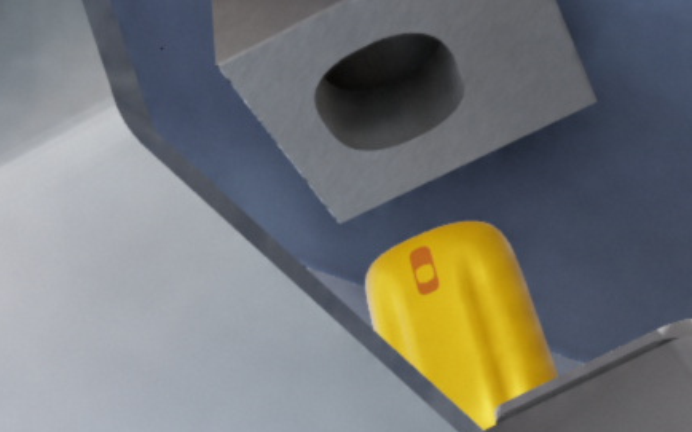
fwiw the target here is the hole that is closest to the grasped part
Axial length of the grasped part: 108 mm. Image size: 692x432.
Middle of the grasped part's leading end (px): [436, 255]
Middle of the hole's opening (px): [390, 94]
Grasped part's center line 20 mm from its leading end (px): [464, 351]
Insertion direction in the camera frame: [-0.22, -0.68, 0.70]
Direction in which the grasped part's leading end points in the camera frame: [-0.26, -0.81, 0.52]
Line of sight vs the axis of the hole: 36°
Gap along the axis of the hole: 31.3 mm
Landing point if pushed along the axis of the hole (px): [406, 148]
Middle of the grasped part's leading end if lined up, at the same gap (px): [420, 200]
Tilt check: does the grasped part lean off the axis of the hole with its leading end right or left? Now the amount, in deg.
0°
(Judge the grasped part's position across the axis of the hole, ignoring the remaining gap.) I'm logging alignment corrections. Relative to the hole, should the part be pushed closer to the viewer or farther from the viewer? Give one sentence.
It should be pushed closer to the viewer.
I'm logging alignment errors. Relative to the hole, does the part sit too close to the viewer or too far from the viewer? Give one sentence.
It sits too far from the viewer.
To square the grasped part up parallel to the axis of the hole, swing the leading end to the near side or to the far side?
Far side
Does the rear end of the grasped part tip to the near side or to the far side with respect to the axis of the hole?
Far side
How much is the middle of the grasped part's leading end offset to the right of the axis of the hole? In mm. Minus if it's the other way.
0.2
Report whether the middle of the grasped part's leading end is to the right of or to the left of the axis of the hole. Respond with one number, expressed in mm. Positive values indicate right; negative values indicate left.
0.2
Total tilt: 13°
